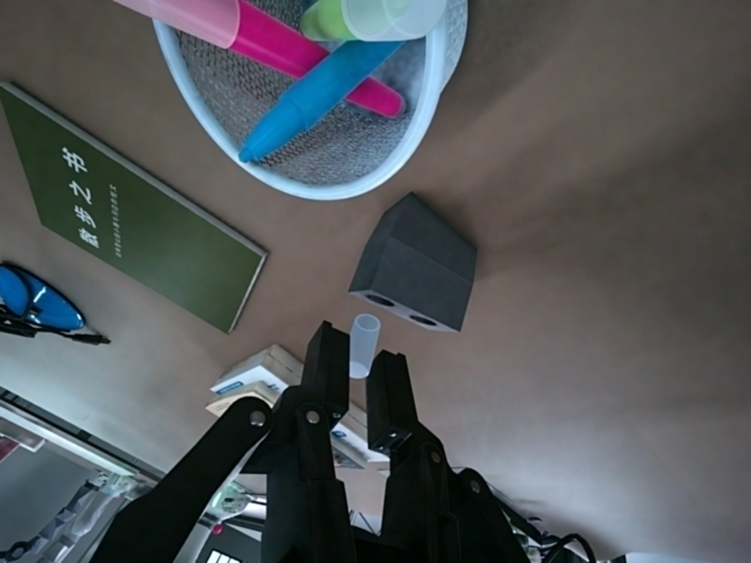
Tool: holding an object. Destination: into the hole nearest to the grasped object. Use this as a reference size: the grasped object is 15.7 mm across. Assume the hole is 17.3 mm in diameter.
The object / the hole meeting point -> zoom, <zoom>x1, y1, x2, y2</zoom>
<zoom>300, 270, 430, 400</zoom>
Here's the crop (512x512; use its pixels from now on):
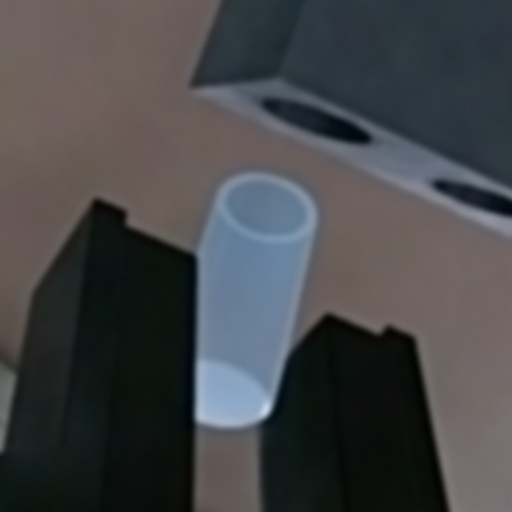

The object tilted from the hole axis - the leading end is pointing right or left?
Left

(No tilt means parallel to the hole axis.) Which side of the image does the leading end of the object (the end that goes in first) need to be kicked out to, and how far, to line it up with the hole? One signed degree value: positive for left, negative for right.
-3°

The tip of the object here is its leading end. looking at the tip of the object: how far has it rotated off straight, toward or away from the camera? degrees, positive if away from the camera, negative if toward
+32°

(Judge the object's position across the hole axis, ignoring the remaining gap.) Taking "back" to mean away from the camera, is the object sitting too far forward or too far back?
too far back

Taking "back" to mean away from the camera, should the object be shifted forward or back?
forward
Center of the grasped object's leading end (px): [266, 208]
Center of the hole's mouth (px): [316, 121]
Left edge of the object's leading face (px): [216, 193]
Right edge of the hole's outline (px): [372, 141]
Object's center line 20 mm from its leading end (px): [235, 318]
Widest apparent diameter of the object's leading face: 103 px
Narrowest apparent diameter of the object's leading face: 66 px
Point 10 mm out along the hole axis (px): [294, 185]
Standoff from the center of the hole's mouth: 14 mm
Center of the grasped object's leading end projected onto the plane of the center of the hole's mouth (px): [296, 124]
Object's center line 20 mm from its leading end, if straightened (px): [220, 338]
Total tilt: 32°
